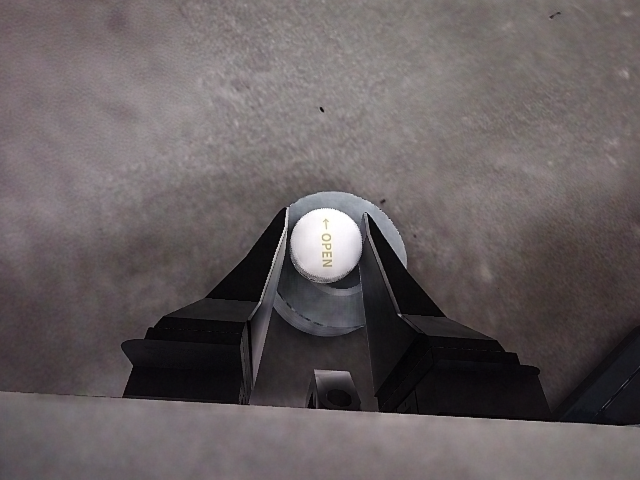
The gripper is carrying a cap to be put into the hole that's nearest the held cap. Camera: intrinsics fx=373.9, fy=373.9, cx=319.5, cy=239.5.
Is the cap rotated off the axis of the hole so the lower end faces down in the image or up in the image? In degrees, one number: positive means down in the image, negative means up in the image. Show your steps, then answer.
Lower end at [323, 249]
10 mm back along its center line: [326, 245]
If it were straight, that would be at [328, 242]
The difference has a component of 3.0 px down in the image
At about 2.24 px/mm, that's 3.0 / 2.24 = 1.3 mm
Its upper end leans asin(1.3 / 10) = 7° that way, so its lower end points up in the image
Answer: -7
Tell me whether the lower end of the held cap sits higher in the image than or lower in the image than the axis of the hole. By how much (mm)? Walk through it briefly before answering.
Lower end at [323, 249], hole at [339, 255]
Gap along the axis ≈ 5.8 mm
Pushed straight in, it lands at [320, 253]
Its miss has a component of 0.3 px up in the image
Scale that way ≈ 2.06 px/mm
Offset = 0.3 / 2.06 = 0.1 mm
Answer: 0.1 mm higher
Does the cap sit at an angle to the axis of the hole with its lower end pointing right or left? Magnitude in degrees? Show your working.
Lower end at [323, 249]
10 mm back along its center line: [326, 245]
If it were straight, that would be at [328, 242]
The difference has a component of 2.0 px left
At about 2.34 px/mm, that's 2.0 / 2.34 = 0.9 mm
Its upper end leans asin(0.9 / 10) = 5° that way, so its lower end points right
Answer: 5 degrees right
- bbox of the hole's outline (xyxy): [305, 223, 372, 289]
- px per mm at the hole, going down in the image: 2.1
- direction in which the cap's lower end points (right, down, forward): [-0.10, 0.22, 0.97]
